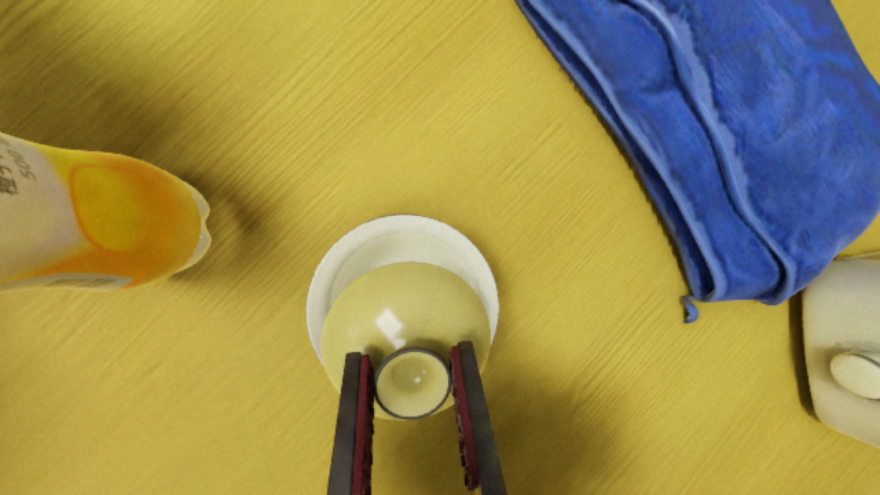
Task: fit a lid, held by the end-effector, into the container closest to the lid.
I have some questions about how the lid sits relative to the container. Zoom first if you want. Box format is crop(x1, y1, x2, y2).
crop(230, 25, 700, 495)
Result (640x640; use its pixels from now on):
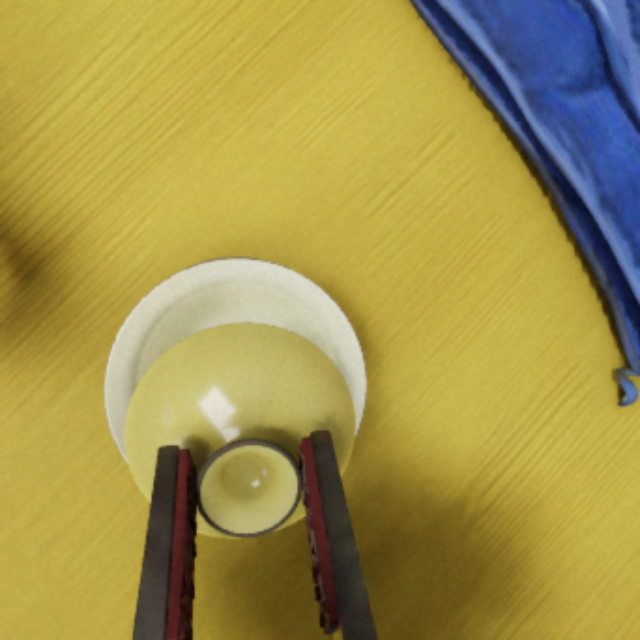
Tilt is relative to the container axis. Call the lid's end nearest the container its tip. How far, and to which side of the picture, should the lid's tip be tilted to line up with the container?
2° to the right
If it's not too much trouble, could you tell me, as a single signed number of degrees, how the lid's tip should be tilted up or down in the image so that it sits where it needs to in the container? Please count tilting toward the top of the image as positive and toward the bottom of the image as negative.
-9°
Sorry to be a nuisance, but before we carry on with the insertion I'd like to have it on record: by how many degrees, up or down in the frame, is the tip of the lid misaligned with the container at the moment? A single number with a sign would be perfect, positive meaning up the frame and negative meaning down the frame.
+9°
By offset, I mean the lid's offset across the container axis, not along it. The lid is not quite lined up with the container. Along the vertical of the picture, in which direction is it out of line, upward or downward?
Downward
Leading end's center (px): [244, 433]
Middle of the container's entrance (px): [240, 388]
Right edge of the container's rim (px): [362, 385]
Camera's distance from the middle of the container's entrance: 15.0 cm
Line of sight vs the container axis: 12°
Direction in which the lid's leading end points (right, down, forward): [-0.14, -0.17, 0.97]
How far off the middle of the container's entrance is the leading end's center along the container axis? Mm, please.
Hard to tell when looking along the axis: roughly 0 to 14 mm. A side view would settle it.
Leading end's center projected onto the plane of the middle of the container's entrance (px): [243, 425]
